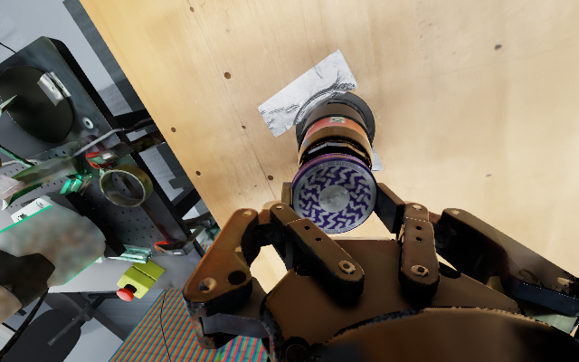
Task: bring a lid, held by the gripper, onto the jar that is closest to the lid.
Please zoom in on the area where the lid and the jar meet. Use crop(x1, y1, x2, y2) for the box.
crop(260, 130, 410, 280)
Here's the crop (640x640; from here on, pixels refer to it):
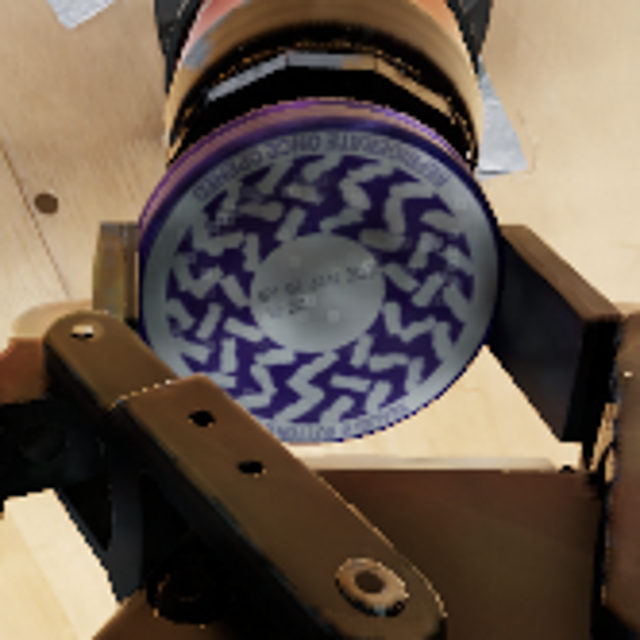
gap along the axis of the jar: 13 mm
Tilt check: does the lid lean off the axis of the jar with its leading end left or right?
left
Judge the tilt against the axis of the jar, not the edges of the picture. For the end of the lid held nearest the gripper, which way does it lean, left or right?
right
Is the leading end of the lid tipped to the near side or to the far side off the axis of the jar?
far side
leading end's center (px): (309, 272)
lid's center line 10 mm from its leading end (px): (318, 299)
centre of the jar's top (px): (315, 212)
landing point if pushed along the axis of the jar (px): (310, 237)
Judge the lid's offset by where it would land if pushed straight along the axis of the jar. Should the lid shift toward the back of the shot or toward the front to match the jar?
Toward the front
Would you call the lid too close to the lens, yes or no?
No
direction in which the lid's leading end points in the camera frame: [0.01, -0.42, 0.91]
